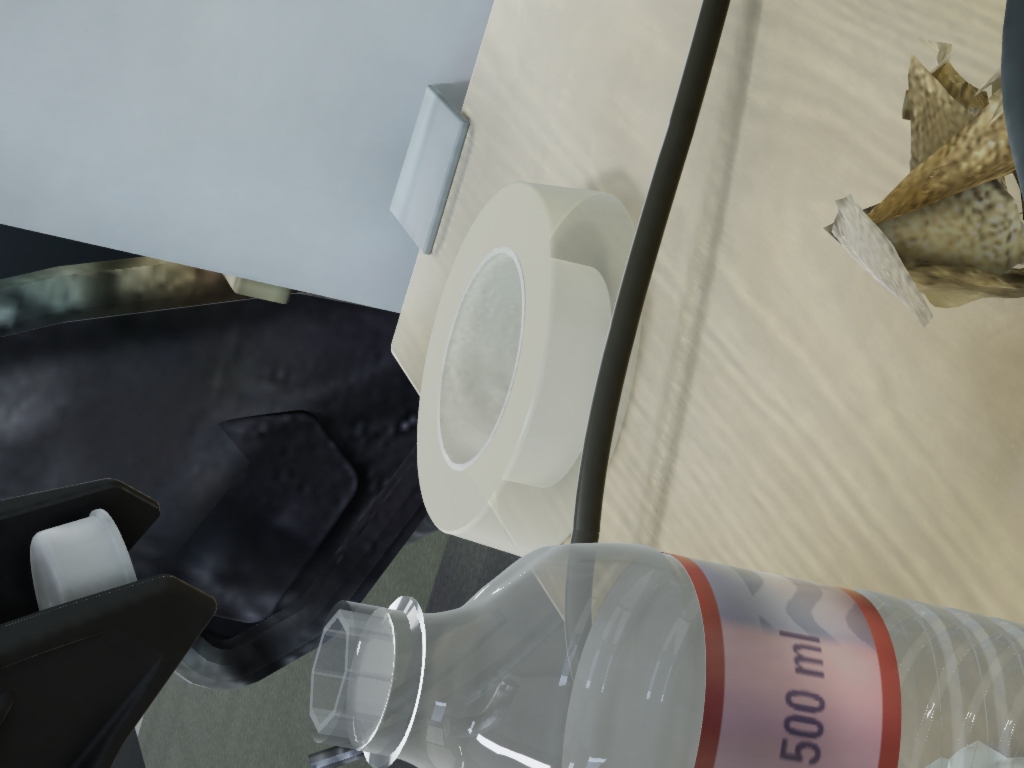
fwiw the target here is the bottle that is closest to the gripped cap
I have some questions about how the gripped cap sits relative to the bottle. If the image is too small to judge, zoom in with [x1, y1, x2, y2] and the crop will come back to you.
[40, 228, 580, 768]
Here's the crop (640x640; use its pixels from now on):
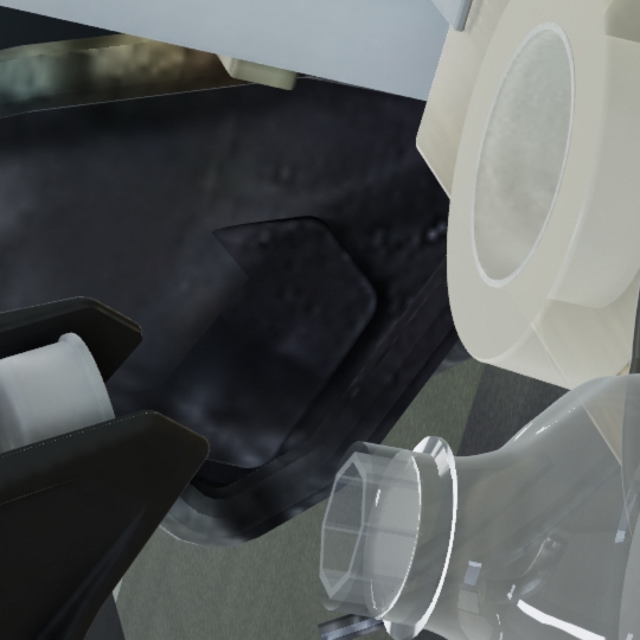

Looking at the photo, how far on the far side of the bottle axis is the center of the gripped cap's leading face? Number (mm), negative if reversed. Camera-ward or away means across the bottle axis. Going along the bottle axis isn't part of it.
-3

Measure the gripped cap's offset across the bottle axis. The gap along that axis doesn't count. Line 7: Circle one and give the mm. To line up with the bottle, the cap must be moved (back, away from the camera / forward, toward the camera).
Back, away from the camera, 3 mm

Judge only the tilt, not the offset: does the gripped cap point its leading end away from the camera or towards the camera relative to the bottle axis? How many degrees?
Away, 1°

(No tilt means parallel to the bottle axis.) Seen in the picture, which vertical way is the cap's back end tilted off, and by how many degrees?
Down, 25°

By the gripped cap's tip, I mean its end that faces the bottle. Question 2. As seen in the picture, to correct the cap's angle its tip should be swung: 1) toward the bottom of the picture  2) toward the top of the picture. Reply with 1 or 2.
1

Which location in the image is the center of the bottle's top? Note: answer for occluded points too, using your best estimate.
[342, 525]

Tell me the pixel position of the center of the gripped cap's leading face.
[97, 429]

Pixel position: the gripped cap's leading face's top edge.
[73, 332]

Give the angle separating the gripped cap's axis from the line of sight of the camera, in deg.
78°

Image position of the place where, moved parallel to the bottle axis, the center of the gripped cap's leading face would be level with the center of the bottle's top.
[357, 476]
